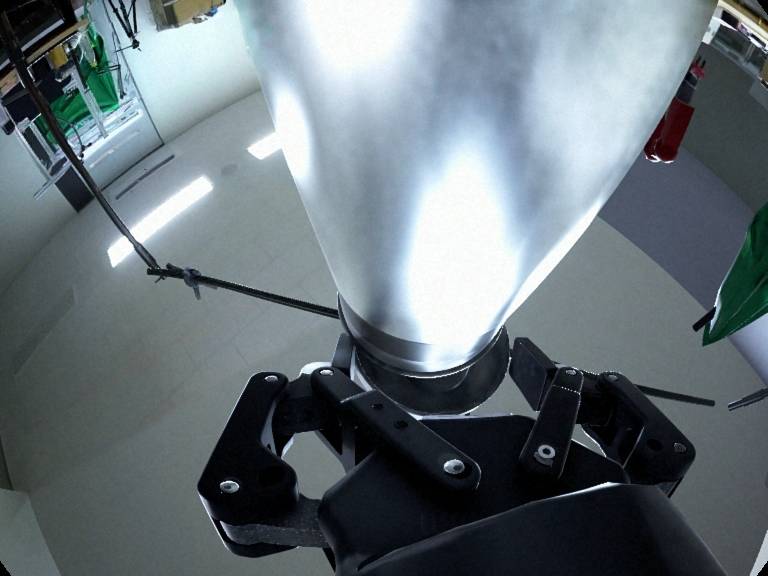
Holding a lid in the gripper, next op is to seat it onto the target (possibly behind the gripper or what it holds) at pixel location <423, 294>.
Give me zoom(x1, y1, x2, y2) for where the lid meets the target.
zoom(260, 100, 680, 520)
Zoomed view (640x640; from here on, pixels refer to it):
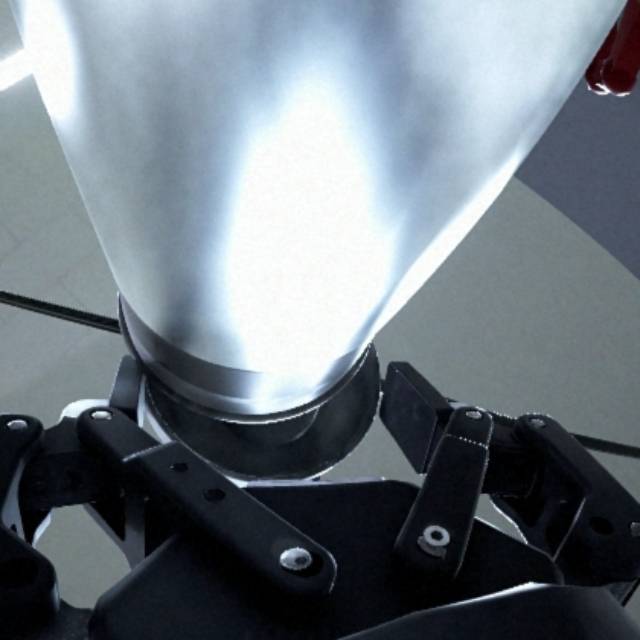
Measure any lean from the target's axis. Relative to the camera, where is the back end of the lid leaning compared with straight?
Toward the camera
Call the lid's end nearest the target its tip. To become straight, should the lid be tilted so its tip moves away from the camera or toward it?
It should be tilted so its tip moves toward the camera.
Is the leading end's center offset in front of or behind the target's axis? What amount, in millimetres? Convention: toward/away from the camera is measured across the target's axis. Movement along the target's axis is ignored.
11 mm in front
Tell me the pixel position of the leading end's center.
(265, 358)
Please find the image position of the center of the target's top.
(248, 295)
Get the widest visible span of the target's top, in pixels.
256
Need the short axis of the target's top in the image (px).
225
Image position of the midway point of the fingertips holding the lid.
(263, 373)
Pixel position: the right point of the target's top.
(375, 327)
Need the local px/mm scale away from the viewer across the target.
2.7
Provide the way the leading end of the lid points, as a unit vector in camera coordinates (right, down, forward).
[0.09, -0.57, -0.82]
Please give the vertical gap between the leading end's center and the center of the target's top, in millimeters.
19
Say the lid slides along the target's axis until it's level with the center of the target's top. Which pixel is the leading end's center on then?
(273, 334)
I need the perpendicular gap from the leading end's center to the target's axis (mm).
15
